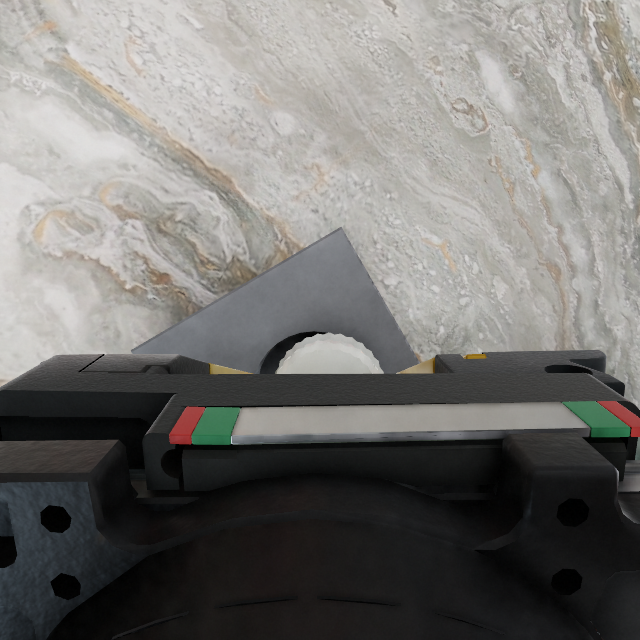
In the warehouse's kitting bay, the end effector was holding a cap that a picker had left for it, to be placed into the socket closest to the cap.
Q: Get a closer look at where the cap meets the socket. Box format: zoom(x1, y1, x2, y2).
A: zoom(220, 250, 480, 510)
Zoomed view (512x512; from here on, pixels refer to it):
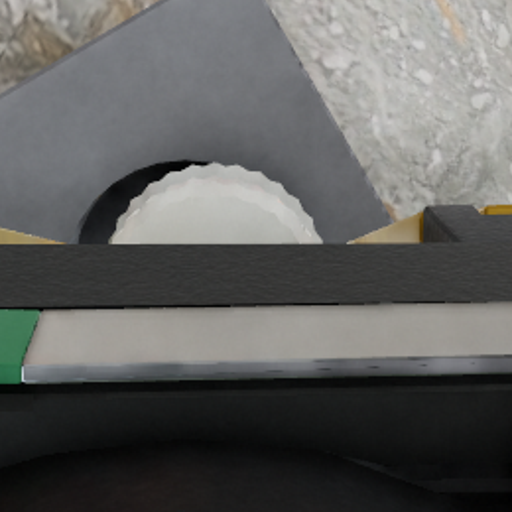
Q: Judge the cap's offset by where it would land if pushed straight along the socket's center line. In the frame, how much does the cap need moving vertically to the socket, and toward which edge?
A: 1.5 mm, toward the bottom edge
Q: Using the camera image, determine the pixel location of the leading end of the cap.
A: (215, 273)
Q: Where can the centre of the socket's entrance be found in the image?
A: (185, 282)
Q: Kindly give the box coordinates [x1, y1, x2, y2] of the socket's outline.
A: [63, 160, 307, 403]
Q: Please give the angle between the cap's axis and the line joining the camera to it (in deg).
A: 8.9°
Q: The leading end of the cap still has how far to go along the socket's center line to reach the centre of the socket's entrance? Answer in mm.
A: Unclear when looking along the axis: roughly 0 to 9 mm. A look from the side would help.
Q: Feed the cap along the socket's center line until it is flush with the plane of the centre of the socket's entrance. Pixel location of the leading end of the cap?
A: (215, 272)
